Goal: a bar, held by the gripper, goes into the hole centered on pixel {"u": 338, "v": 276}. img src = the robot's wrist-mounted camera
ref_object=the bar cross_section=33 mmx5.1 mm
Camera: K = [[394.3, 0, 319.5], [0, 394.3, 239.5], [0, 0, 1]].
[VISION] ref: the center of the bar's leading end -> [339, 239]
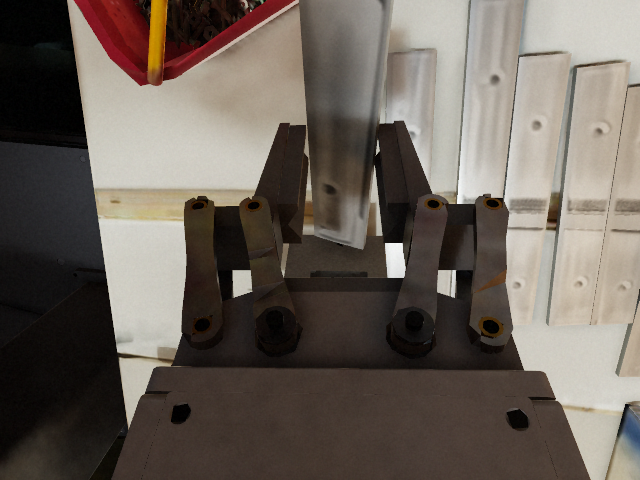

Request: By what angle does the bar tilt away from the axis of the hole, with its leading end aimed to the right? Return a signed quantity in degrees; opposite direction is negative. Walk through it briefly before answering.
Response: Leading end at [339, 239]
50 mm back along its center line: [340, 186]
If it were straight, that would be at [339, 176]
The difference has a component of 1.3 px to the right
At about 1.85 px/mm, that's 1.3 / 1.85 = 0.7 mm
Its tail end leans asin(0.7 / 50) = 1° that way, so its leading end points to the left
Answer: -1
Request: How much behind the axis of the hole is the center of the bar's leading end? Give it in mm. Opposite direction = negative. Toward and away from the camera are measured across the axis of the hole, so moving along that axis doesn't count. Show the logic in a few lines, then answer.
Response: Leading end at [339, 239], hole at [338, 276]
Gap along the axis ≈ 13.2 mm
Pushed straight in, it lands at [339, 253]
Its miss has a component of 22.3 px away from the viewer
Scale that way ≈ 1.18 px/mm
Offset = 22.3 / 1.18 = 18.9 mm
Answer: 18.9
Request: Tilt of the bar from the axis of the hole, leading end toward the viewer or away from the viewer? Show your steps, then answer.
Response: If it were straight, the bar would be seen about 44° from end-on
It's seen about 35° from end-on
Its tail end leans 44 - 35 = 9° toward the viewer, so its leading end points away from the viewer
Answer: away
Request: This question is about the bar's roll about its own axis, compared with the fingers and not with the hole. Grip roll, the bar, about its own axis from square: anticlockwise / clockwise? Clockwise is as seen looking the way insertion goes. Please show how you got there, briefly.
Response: Across its leading end, its midline runs from [315, 233] to [364, 246]
Square in the fingers, that would run from [313, 239] to [365, 240]
So it's rolled about 19° clockwise
Answer: clockwise
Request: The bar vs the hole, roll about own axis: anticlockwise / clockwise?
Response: clockwise
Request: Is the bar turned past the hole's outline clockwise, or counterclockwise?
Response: clockwise
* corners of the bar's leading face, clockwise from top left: [316, 230], [365, 243], [363, 250], [313, 236]
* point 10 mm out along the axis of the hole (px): [338, 265]
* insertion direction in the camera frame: [0.04, 0.70, 0.72]
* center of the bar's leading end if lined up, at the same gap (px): [338, 262]
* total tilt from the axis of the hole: 9 degrees
